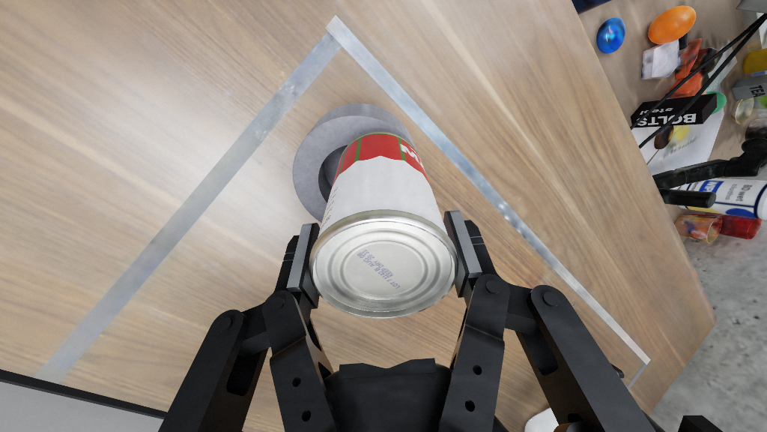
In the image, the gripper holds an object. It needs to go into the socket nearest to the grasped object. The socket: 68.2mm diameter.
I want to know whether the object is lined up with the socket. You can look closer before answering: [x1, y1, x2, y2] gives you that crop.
[260, 50, 510, 300]
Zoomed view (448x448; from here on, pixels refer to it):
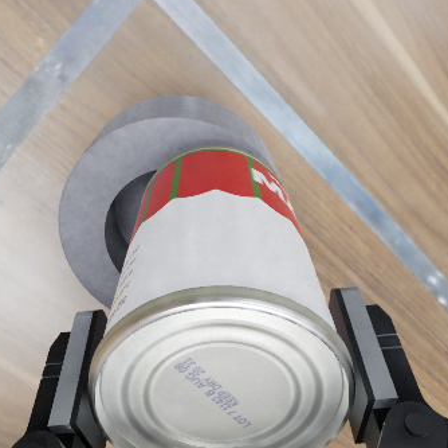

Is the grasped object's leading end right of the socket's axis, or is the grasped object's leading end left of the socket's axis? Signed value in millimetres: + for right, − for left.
17.3

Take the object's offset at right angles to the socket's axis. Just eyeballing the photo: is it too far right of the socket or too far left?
It's too far right.

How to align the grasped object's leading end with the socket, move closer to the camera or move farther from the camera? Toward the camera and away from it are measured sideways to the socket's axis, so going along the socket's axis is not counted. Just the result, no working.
farther

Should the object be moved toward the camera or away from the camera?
away from the camera

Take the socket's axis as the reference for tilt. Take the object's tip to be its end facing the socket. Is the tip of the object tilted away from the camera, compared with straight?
No

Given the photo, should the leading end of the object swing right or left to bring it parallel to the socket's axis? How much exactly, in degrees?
left, 1°

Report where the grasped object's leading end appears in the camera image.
(216, 222)

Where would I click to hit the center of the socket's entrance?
(177, 240)

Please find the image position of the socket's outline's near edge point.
(177, 168)

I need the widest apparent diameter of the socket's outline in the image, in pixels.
145 px

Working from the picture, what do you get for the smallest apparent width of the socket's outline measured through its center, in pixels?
130 px

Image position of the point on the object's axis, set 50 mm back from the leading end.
(218, 288)

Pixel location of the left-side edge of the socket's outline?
(103, 238)

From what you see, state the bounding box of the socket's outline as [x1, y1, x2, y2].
[104, 168, 249, 299]

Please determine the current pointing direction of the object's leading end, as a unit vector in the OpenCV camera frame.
[-0.03, -0.59, 0.81]

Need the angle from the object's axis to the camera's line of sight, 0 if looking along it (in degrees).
27°

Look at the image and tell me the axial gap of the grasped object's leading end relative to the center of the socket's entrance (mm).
9.7 mm

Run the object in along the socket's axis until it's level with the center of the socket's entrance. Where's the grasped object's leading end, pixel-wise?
(215, 212)
